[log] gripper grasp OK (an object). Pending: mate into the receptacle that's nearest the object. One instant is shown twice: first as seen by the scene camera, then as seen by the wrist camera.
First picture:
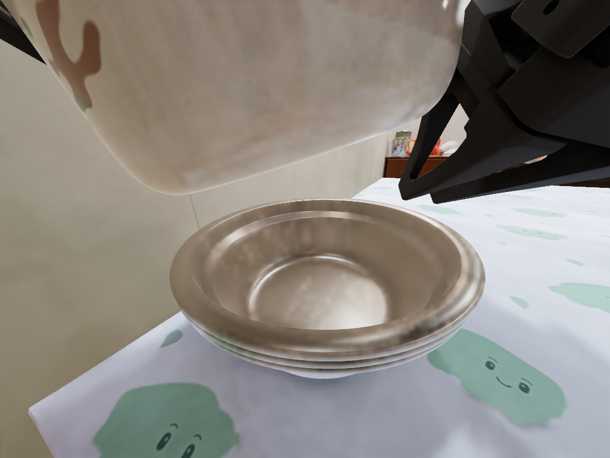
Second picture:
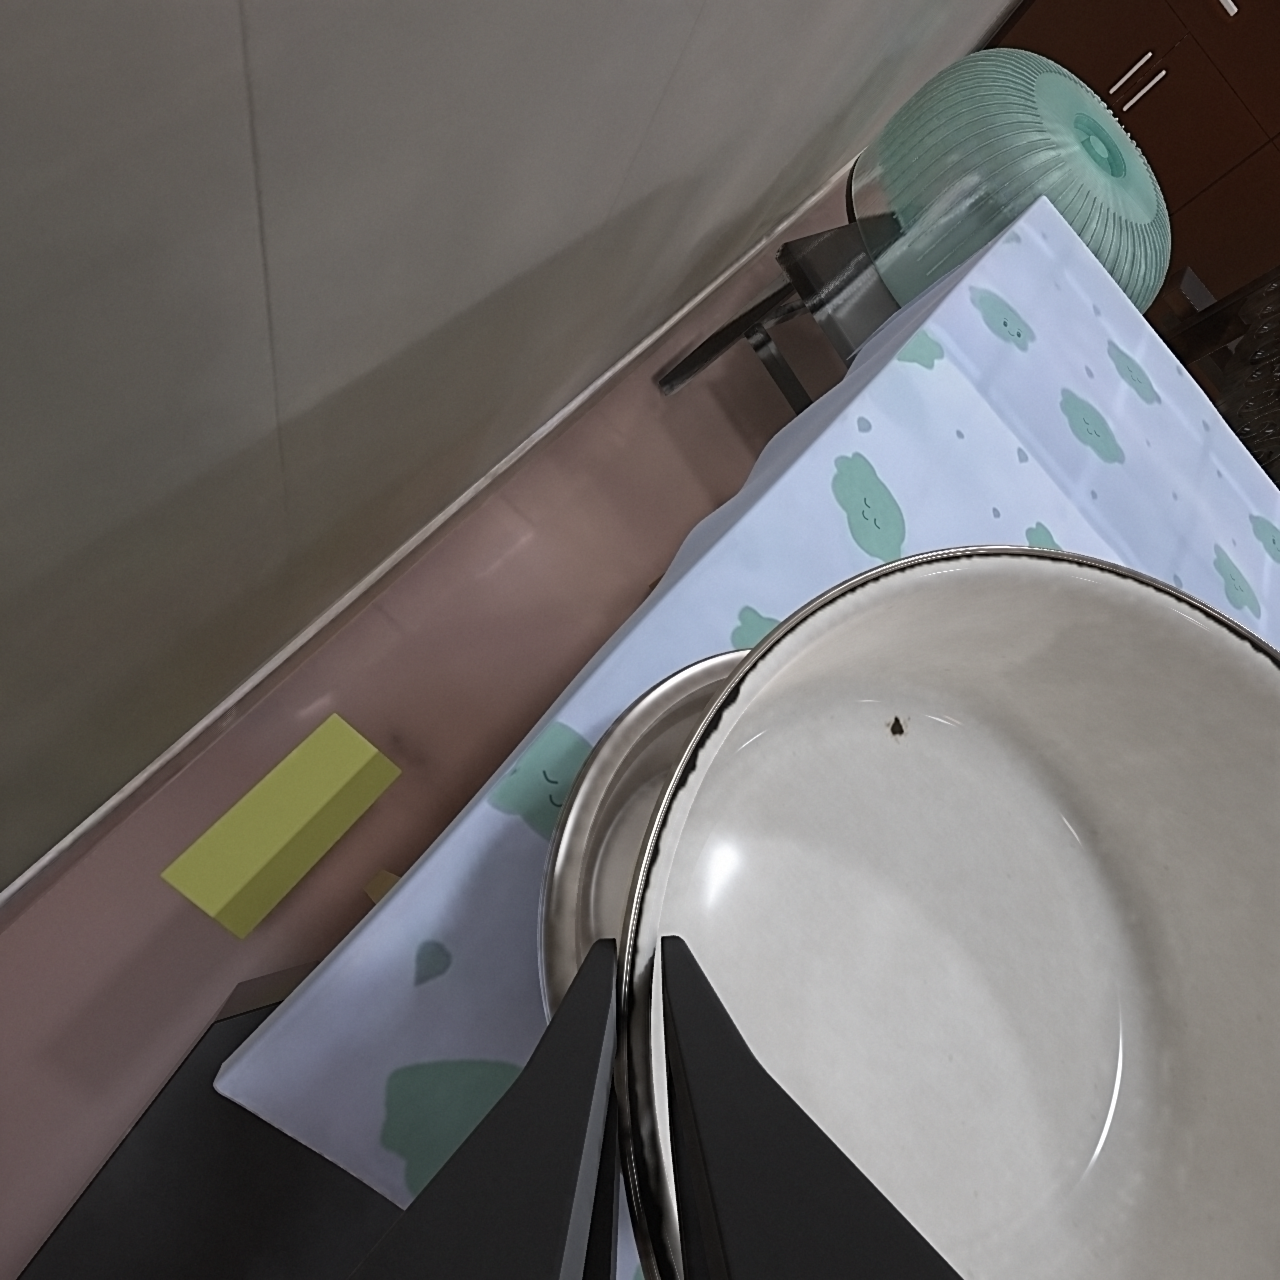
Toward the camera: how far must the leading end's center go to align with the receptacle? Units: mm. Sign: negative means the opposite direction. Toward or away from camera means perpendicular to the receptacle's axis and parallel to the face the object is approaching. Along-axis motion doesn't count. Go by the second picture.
-12
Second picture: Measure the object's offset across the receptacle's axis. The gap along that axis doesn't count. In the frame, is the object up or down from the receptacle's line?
It's down from the line in the frame.
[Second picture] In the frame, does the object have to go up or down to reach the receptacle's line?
It has to go up in the frame.
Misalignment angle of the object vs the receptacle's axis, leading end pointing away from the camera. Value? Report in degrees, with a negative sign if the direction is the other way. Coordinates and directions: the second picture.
14.4
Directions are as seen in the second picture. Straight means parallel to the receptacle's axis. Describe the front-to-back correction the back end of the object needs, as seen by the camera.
Leaning away from the camera
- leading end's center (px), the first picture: (294, 157)
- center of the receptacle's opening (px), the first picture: (316, 228)
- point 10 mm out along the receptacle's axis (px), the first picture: (316, 215)
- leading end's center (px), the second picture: (893, 961)
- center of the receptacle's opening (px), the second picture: (811, 911)
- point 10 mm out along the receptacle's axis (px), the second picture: (831, 914)
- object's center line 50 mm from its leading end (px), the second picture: (1040, 994)
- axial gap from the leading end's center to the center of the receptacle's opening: 49 mm
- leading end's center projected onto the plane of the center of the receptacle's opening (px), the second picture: (777, 937)
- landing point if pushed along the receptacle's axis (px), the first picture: (299, 234)
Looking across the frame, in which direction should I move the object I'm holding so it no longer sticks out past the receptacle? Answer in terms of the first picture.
To the right.
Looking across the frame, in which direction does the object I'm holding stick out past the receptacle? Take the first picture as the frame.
To the left.
